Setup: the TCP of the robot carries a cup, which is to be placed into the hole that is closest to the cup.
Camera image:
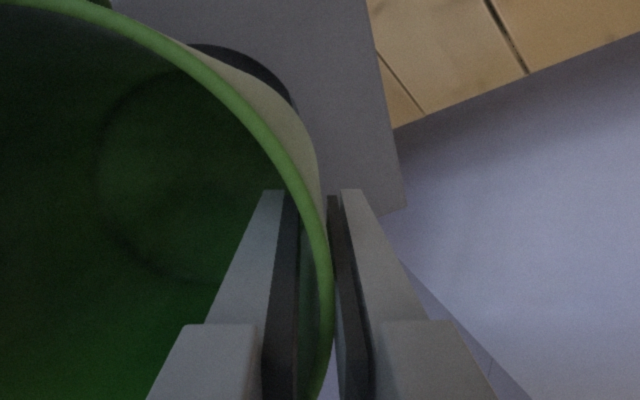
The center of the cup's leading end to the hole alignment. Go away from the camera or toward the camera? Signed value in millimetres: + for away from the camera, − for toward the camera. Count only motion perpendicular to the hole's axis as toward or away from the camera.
-0.8
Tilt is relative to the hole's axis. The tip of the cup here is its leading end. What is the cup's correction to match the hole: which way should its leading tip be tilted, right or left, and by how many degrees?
Left, 13 degrees
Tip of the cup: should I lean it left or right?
Left.
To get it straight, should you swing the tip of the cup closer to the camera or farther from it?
closer
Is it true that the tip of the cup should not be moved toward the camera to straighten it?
No
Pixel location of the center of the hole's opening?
[208, 147]
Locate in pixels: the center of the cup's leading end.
[206, 180]
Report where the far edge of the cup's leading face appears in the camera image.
[191, 282]
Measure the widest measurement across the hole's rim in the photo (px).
205 px
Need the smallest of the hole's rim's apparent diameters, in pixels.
184 px
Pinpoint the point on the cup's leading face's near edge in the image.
[222, 65]
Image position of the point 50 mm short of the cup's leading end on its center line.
[150, 223]
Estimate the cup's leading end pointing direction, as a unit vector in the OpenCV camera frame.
[-0.02, -0.24, 0.97]
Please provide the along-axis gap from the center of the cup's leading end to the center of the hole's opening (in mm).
30.1 mm
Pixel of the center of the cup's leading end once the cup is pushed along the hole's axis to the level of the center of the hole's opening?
[209, 149]
